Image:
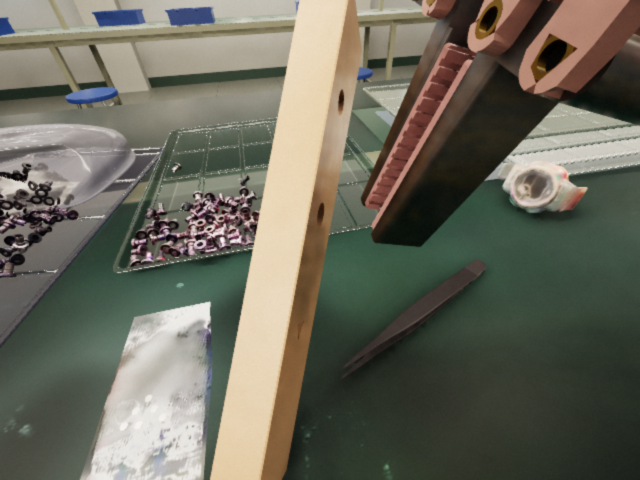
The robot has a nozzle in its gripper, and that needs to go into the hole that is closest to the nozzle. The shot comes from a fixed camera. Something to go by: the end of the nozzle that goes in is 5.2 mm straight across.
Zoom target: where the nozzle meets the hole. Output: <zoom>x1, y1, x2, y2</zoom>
<zoom>300, 150, 400, 250</zoom>
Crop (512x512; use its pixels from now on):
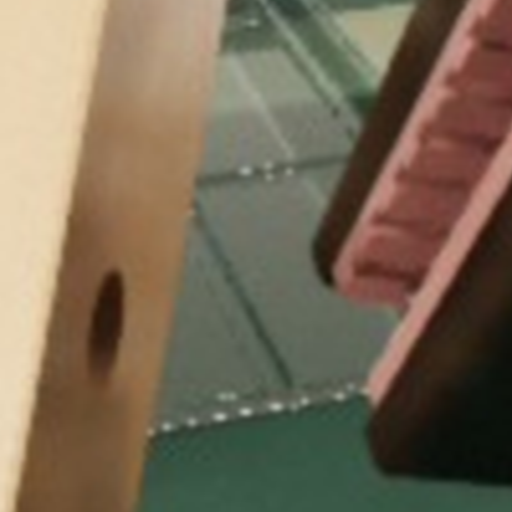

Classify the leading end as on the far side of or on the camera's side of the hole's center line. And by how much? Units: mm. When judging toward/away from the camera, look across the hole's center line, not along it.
8.1 mm to the far side

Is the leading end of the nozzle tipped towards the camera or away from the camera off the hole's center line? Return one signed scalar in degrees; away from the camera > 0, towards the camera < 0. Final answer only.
-2
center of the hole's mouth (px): (106,330)
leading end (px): (401,318)
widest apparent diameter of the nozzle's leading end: 68 px
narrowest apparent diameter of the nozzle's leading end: 2 px
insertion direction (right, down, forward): [-0.96, -0.17, 0.24]
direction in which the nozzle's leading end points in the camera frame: [-0.96, -0.17, 0.21]
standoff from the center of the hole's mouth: 20.7 mm
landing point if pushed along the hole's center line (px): (139,280)
